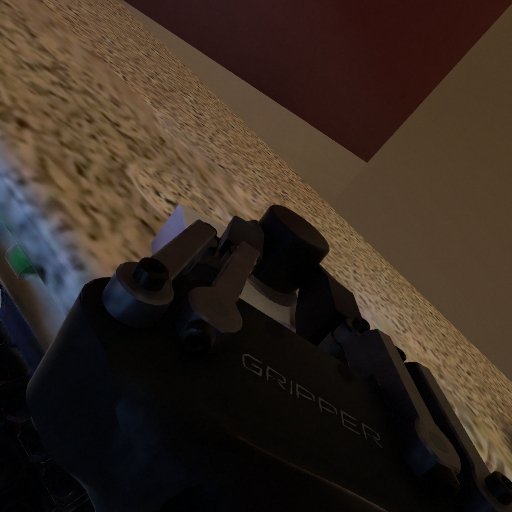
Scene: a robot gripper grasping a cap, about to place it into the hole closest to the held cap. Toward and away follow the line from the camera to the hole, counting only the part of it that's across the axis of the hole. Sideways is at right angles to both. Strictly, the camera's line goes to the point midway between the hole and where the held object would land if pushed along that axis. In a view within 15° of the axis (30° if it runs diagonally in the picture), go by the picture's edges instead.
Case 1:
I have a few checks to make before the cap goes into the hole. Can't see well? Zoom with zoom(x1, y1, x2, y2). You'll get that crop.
zoom(190, 210, 310, 330)
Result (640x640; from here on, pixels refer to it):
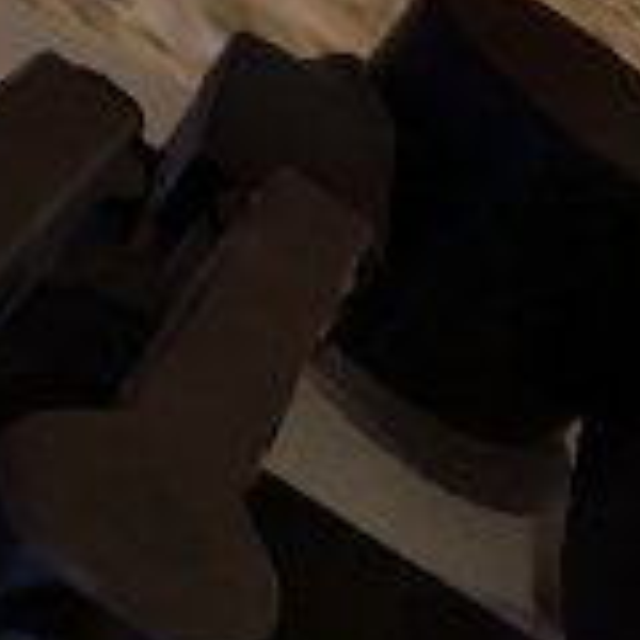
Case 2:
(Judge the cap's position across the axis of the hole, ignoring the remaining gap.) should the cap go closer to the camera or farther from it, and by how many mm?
farther from the camera, 2 mm
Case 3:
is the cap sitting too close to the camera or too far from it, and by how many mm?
too close to the camera, 2 mm
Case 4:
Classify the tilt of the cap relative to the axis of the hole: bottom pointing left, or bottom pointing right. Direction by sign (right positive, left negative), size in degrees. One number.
+4
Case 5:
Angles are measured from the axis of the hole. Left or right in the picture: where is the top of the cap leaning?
Left
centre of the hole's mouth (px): (407, 353)
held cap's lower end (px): (416, 314)
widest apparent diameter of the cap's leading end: 379 px
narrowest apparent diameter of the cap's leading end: 141 px
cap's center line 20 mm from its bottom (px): (563, 127)
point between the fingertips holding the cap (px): (491, 168)
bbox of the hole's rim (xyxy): [235, 202, 571, 516]
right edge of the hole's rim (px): (568, 498)
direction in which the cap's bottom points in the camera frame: [-0.56, 0.74, 0.37]
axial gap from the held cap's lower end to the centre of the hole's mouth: 4 mm
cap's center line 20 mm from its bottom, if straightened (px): (575, 137)
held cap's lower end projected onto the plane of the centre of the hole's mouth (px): (387, 346)
